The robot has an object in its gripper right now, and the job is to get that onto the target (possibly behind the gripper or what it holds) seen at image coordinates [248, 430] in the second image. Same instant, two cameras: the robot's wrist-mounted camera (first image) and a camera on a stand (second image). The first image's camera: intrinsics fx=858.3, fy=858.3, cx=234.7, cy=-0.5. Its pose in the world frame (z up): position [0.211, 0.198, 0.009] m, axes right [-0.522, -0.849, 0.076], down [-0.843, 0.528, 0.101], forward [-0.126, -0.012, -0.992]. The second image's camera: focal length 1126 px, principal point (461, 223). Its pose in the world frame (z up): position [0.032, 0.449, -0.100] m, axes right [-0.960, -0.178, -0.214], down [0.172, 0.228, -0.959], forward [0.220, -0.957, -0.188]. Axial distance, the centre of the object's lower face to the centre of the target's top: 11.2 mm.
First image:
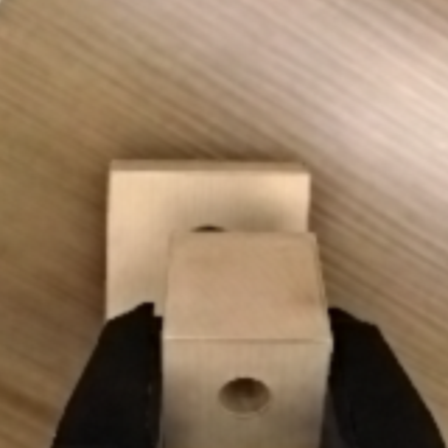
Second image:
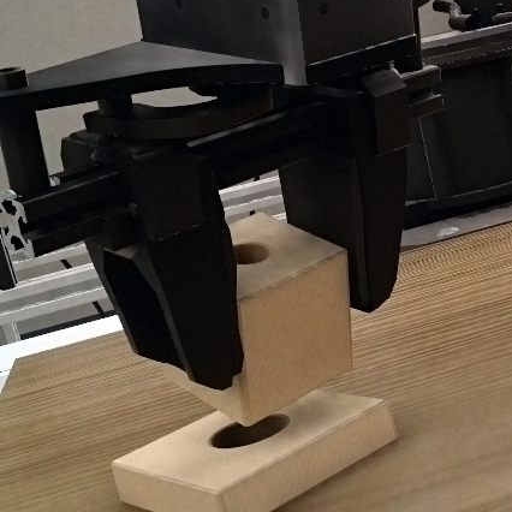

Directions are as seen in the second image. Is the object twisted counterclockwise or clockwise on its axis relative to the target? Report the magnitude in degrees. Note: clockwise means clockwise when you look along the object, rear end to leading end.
Counterclockwise, 1°

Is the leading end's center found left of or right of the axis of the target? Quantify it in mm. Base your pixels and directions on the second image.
Right, 5 mm

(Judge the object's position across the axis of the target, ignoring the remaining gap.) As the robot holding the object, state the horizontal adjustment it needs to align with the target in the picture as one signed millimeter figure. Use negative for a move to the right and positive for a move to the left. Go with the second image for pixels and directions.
+5 mm

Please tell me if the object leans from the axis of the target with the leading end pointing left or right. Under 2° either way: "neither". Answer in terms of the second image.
Left

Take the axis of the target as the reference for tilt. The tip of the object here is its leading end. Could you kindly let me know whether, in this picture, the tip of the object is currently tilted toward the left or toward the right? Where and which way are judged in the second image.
The tip is tilted toward the left.

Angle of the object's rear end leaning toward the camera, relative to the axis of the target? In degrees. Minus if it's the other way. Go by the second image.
+17

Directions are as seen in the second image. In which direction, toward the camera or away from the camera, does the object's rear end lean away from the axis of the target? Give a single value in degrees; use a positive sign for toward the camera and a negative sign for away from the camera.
+17

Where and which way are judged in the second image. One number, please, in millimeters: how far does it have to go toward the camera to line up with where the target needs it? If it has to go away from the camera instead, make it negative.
+4 mm
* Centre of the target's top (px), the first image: (207, 264)
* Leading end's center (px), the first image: (240, 284)
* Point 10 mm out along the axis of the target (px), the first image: (209, 283)
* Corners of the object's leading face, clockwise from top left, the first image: (168, 229), (315, 230), (306, 335), (168, 335)
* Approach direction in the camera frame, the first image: [-0.08, -0.10, 0.99]
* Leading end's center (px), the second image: (259, 371)
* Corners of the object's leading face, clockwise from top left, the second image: (161, 376), (270, 322), (356, 366), (247, 429)
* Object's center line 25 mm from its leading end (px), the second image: (250, 271)
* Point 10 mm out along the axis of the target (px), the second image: (237, 387)
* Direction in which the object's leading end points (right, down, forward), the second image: [0.00, 0.90, 0.43]
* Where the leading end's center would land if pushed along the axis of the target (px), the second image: (271, 418)
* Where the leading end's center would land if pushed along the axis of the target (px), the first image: (236, 263)

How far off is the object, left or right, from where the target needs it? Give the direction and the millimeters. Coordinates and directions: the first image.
6 mm right

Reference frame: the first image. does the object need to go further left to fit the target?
yes
